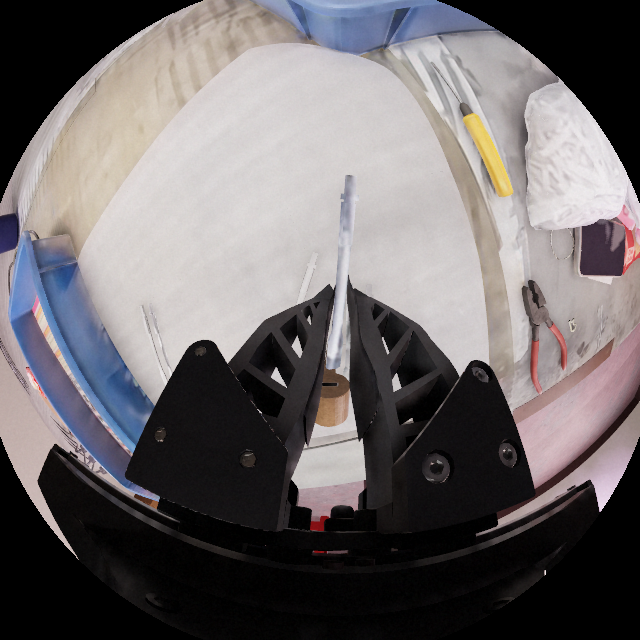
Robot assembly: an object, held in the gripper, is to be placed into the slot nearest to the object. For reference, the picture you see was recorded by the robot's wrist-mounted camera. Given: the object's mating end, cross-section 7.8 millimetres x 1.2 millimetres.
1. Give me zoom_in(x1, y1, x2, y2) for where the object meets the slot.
zoom_in(290, 300, 390, 400)
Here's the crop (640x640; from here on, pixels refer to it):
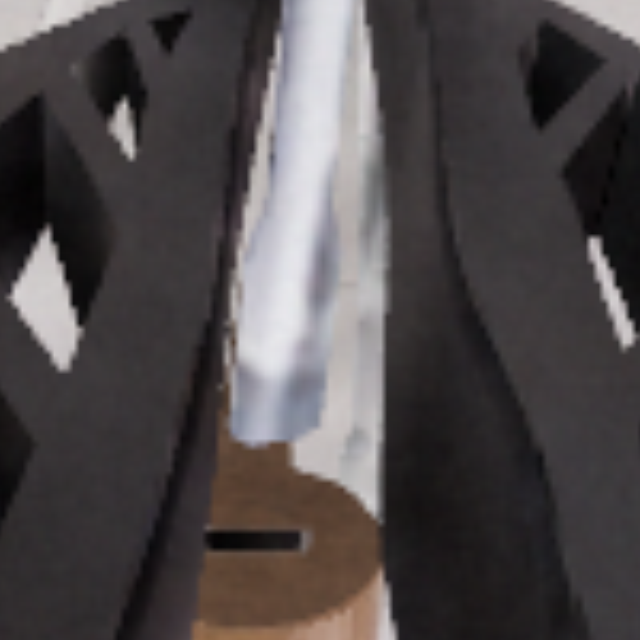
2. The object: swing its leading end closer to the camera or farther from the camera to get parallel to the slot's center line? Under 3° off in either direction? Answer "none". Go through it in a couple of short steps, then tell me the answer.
Leading end at (274, 439)
30 mm back along its center line: (307, 127)
If it were straight, that would be at (275, 105)
The difference has a component of 17.7 px closer to the camera
At about 5.05 px/mm, that's 17.7 / 5.05 = 3.5 mm
Its back end leans asin(3.5 / 30) = 7° that way, so its leading end points farther from the camera
Answer: Closer
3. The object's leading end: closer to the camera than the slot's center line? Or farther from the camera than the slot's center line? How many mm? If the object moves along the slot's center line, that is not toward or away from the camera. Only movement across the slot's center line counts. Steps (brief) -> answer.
Leading end at (274, 439), slot at (248, 540)
Gap along the axis ≈ 13.1 mm
Pushed straight in, it lands at (273, 561)
Its miss has a component of 20.9 px closer to the camera
Scale that way ≈ 6.88 px/mm
Offset = 20.9 / 6.88 = 3.0 mm
Answer: Closer, 3.0 mm
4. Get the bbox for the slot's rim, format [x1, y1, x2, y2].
[194, 529, 301, 550]
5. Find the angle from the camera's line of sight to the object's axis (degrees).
49°
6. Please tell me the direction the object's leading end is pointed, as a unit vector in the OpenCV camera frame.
[-0.05, 0.87, 0.49]
